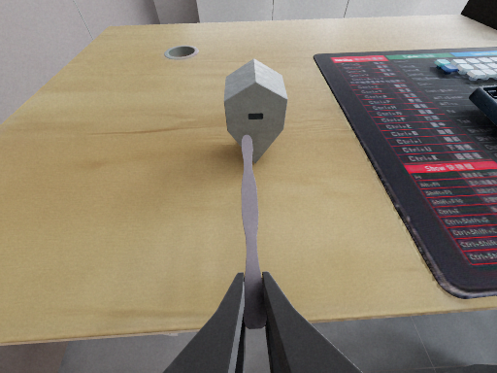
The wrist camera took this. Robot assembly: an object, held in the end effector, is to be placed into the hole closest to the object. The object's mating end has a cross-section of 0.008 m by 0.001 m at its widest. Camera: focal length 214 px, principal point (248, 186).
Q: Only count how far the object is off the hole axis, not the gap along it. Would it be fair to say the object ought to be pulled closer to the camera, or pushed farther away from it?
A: pushed

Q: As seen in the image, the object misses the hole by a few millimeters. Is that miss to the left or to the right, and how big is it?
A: To the left, 8.0 mm

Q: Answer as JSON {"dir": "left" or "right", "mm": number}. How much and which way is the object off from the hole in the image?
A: {"dir": "left", "mm": 8.0}
